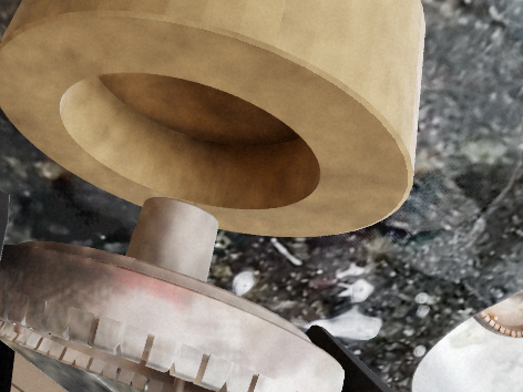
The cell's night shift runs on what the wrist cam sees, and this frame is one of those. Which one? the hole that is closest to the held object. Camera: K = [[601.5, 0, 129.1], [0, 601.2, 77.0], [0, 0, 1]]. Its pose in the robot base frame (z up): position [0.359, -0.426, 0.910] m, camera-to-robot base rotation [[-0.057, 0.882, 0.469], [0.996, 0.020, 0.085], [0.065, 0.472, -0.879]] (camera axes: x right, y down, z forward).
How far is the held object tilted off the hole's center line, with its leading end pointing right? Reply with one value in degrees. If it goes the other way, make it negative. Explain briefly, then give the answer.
Leading end at [181, 212]
30 mm back along its center line: [145, 338]
If it were straight, that would be at [145, 337]
The difference has a component of 0.8 px right
At about 4.56 px/mm, that's 0.8 / 4.56 = 0.2 mm
Its tail end leans asin(0.2 / 30) = 0° that way
Final answer: 0

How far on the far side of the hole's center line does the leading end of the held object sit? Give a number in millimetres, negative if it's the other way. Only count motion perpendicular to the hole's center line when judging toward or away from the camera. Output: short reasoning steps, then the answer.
Leading end at [181, 212], hole at [183, 150]
Gap along the axis ≈ 20.6 mm
Pushed straight in, it lands at [201, 140]
Its miss has a component of 14.4 px toward the camera
Scale that way ≈ 1.6 px/mm
Offset = 14.4 / 1.6 = 9.0 mm
Final answer: -9.0

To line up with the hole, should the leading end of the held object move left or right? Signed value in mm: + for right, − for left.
-4.0

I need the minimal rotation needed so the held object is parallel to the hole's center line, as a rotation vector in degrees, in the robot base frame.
[0, -1, -1]

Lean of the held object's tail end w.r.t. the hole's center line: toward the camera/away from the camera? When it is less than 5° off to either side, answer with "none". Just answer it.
none

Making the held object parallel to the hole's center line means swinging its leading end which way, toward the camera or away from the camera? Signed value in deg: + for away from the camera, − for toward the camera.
+1

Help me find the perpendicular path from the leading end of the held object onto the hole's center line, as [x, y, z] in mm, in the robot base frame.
[7.2, -3.3, -5.9]

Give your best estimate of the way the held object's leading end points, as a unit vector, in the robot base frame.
[-0.52, 0.33, -0.79]

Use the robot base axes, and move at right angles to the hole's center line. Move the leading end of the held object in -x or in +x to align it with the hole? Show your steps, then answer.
Move right ≈ -4.0 mm, along [0.13, 0.94, 0.31]
Move away from the camera ≈ 9.0 mm, along [0.86, 0.05, -0.51]
x: -4.0 × 0.13 + 9.0 × 0.86 = 7.2 mm
Final answer: +x

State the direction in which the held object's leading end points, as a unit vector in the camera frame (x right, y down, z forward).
[0.30, -0.82, 0.48]
